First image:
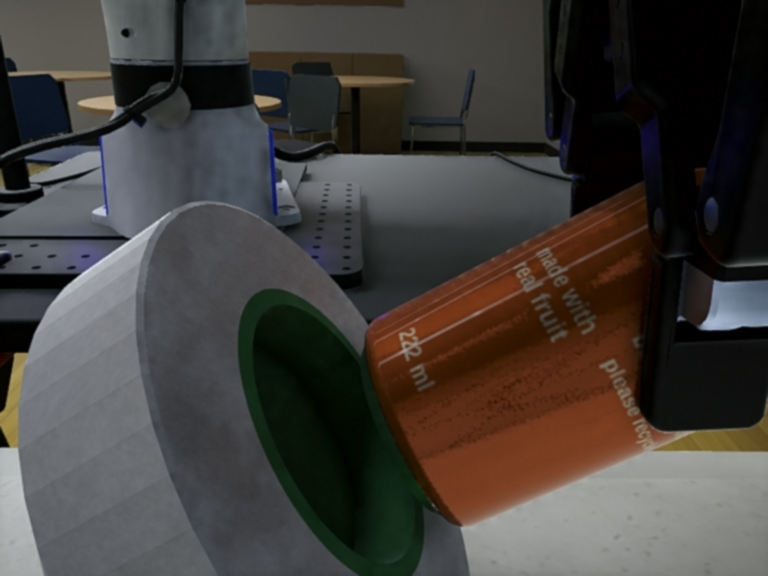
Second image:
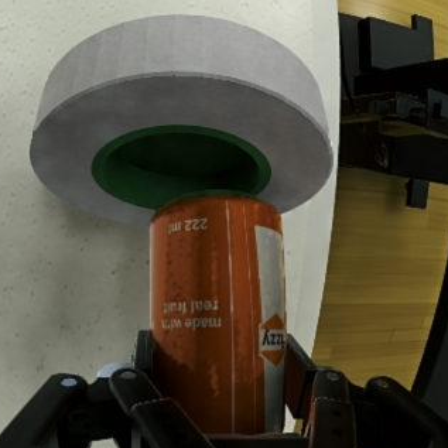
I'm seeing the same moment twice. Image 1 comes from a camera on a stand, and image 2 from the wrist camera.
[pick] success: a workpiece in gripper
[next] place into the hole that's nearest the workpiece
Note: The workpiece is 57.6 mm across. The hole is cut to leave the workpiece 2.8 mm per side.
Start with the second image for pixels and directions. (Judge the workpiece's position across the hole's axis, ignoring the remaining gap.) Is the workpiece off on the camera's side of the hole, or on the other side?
the other side

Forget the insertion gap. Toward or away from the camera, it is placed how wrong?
Too far away from the camera

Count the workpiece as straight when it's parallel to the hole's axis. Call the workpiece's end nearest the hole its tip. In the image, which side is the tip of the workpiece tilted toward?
Left

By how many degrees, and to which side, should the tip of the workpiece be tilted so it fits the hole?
2° to the right

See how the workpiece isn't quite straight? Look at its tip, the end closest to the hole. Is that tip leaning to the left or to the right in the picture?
Left

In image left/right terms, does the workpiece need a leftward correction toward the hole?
Yes

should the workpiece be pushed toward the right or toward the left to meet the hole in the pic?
toward the left

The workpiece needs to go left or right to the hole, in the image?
Left

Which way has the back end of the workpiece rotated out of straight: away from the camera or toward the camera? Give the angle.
Away from the camera, 4°

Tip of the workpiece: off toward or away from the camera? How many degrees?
Toward, 4°

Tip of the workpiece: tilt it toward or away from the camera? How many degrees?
Away, 4°
